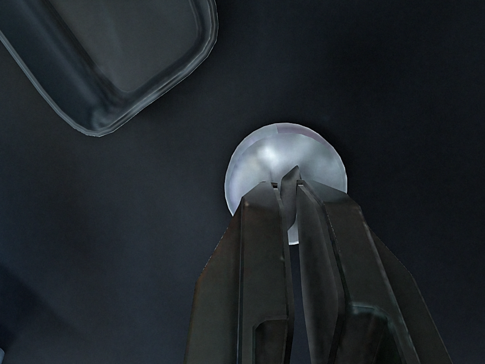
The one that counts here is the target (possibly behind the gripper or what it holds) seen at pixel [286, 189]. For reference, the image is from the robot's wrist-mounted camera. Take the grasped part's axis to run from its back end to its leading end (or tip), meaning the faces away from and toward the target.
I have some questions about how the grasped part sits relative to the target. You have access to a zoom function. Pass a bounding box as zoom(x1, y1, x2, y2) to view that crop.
zoom(200, 50, 450, 300)
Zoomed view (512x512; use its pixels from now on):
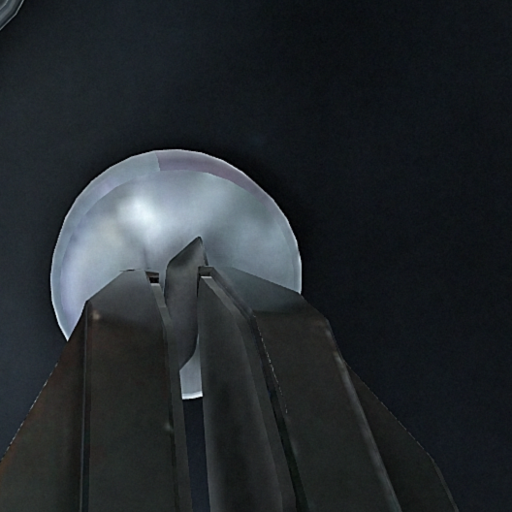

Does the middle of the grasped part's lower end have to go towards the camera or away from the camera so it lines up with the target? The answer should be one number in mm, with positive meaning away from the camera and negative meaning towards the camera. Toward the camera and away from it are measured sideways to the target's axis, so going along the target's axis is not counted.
-0.6

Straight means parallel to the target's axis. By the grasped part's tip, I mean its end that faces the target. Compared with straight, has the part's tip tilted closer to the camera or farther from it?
Farther from the camera.

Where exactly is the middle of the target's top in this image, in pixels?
[176, 286]

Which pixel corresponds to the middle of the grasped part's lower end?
[182, 305]

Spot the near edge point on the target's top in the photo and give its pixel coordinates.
[142, 167]

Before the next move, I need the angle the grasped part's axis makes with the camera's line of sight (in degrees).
6 degrees

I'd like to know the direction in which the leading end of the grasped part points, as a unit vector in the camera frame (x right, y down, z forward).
[0.01, 0.06, 1.00]

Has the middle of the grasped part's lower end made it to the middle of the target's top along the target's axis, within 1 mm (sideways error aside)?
no

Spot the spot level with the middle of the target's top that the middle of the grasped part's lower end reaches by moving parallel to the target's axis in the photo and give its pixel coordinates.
[178, 289]
